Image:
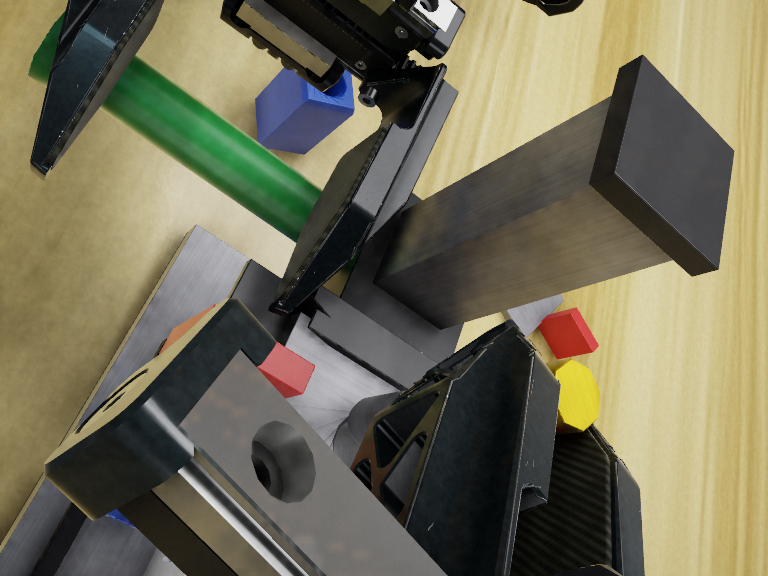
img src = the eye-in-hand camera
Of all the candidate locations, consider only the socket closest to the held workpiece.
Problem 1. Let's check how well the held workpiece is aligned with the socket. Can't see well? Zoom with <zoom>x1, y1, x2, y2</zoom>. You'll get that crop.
<zoom>280, 320, 460, 500</zoom>
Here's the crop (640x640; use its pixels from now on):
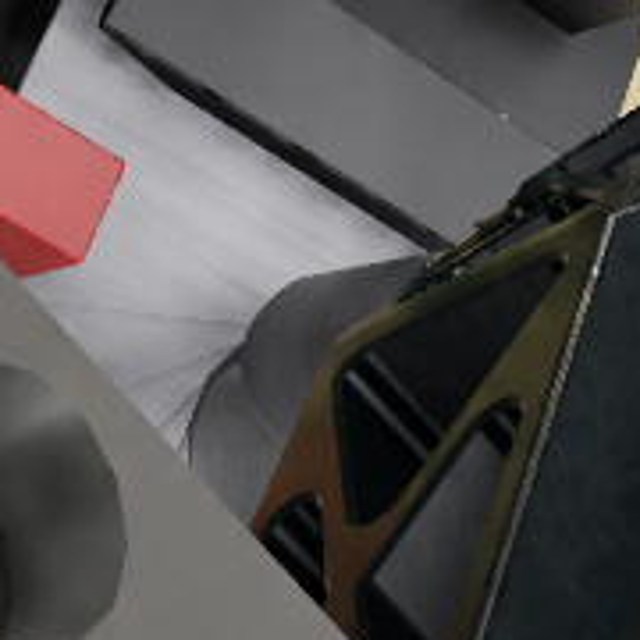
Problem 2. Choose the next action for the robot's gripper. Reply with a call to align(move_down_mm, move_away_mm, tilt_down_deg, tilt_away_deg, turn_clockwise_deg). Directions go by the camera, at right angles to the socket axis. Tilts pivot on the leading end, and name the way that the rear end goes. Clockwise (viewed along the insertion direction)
align(5.9, 1.3, 0, 0, 0)
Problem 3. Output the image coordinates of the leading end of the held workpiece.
[302, 366]
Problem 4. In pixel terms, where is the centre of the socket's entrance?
[297, 455]
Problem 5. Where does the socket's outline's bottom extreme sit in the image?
[310, 577]
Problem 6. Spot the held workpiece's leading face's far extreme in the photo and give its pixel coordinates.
[367, 359]
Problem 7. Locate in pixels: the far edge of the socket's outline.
[394, 442]
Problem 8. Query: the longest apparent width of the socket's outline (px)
239
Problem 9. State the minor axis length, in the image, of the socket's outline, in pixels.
197
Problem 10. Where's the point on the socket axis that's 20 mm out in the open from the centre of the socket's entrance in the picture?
[466, 439]
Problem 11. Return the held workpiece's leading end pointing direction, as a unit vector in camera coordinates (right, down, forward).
[-0.56, 0.23, 0.79]
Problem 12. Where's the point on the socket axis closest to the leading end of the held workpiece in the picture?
[328, 452]
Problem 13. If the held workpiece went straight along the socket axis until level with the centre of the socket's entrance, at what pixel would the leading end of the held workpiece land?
[271, 371]
